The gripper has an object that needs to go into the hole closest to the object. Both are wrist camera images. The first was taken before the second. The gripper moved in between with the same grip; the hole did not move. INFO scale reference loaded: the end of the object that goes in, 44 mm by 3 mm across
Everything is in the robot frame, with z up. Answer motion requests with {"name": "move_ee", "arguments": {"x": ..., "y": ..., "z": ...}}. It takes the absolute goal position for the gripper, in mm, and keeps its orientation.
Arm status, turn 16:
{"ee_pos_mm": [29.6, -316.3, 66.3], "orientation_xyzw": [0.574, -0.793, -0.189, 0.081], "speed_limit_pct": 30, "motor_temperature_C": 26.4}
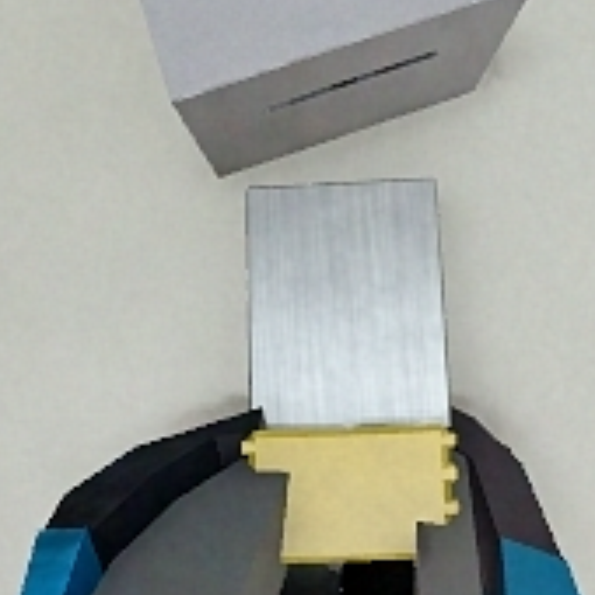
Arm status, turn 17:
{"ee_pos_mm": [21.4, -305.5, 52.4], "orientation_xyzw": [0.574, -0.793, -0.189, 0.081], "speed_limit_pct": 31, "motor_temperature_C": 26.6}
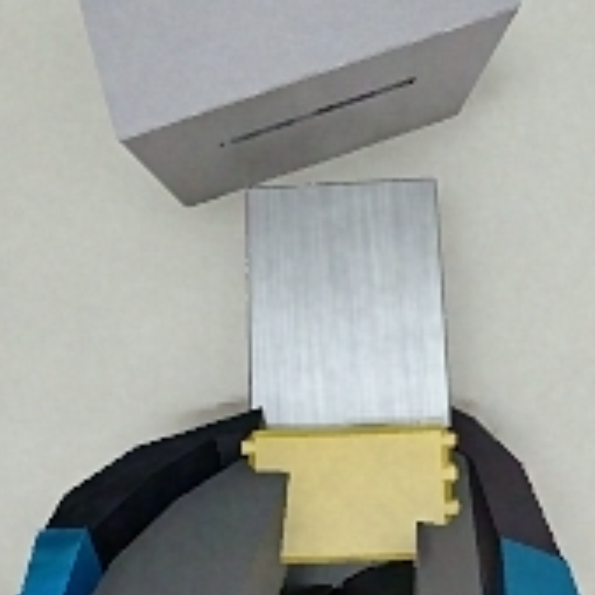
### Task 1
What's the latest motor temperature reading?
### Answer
26.6 C
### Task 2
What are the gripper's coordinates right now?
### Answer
[21.4, -305.5, 52.4]
